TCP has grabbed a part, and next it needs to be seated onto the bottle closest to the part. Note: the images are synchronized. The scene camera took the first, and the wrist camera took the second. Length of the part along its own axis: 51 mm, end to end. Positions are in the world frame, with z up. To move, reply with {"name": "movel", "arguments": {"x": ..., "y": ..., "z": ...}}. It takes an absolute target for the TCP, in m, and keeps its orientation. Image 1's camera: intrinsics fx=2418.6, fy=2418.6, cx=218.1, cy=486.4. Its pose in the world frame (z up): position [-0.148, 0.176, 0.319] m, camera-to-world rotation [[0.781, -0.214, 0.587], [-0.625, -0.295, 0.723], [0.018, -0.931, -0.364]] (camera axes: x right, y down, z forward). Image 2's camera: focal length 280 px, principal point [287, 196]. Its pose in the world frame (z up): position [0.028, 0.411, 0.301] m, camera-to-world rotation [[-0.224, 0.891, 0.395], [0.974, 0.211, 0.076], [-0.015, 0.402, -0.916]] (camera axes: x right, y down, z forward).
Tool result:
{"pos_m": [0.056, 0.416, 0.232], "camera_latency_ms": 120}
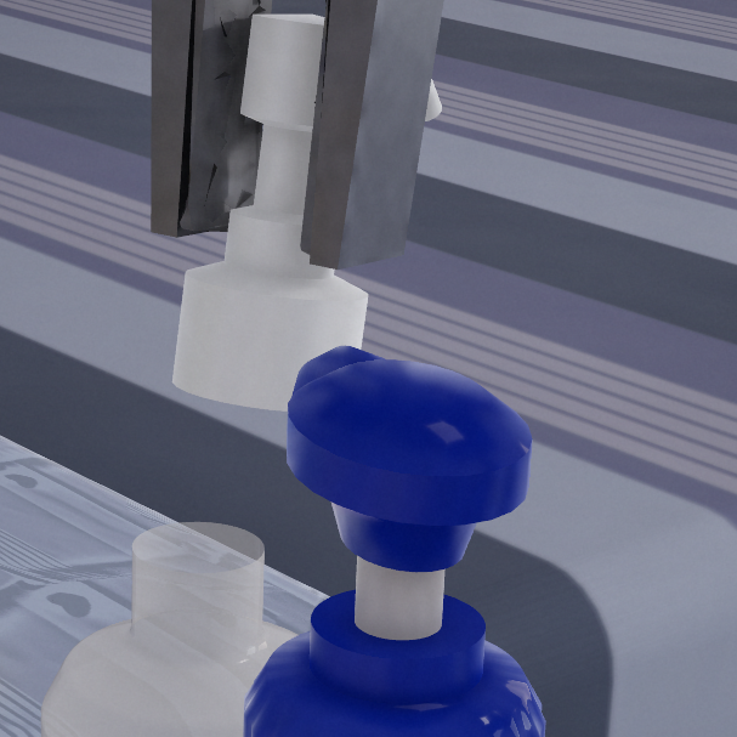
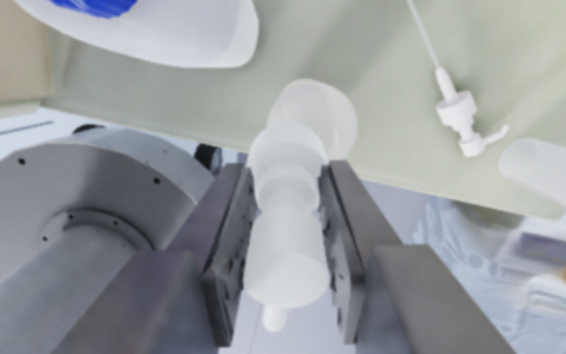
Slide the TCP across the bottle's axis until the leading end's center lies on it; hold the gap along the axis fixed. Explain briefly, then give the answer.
Now at [0.056, 0.416, 0.232]
Move by [-0.002, 0.011, 0.000]
x: 0.056 - 0.002 = 0.054
y: 0.416 + 0.011 = 0.427
z: 0.232 + 0.000 = 0.232
So: {"name": "movel", "arguments": {"x": 0.054, "y": 0.427, "z": 0.232}}
